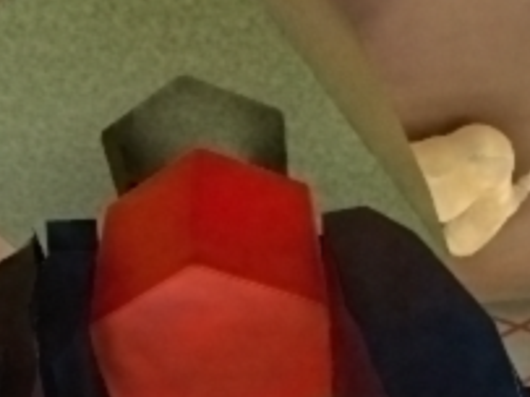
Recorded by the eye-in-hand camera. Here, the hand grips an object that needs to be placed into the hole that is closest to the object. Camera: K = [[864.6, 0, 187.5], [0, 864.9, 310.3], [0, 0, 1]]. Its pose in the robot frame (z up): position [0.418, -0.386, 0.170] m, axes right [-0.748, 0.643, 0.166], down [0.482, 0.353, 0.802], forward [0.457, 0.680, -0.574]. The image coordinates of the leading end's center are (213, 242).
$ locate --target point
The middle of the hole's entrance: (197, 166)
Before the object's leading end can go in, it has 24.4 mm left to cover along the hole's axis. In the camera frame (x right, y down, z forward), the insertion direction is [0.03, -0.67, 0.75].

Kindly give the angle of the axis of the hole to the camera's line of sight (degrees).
32°

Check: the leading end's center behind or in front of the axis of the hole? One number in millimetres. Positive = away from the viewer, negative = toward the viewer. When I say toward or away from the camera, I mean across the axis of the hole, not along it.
-1.9

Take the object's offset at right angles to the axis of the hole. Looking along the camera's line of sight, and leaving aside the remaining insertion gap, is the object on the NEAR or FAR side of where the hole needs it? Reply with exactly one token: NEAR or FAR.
NEAR

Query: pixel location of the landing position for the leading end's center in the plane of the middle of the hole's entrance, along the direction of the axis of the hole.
(214, 157)

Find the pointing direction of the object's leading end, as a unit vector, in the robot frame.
[-0.01, 0.28, -0.96]

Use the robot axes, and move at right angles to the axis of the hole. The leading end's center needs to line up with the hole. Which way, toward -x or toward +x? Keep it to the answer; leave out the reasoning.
+x

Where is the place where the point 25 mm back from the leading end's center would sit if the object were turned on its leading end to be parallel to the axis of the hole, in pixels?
(213, 356)

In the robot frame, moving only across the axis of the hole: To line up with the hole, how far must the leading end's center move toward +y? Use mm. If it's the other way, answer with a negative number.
-0.5

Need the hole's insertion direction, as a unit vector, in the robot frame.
[0.00, 0.29, -0.96]

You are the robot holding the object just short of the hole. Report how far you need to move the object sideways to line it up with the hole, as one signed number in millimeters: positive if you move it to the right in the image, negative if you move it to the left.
-2.9 mm

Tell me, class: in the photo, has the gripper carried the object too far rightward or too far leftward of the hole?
It has carried it too far rightward.

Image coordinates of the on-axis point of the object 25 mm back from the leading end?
(213, 358)
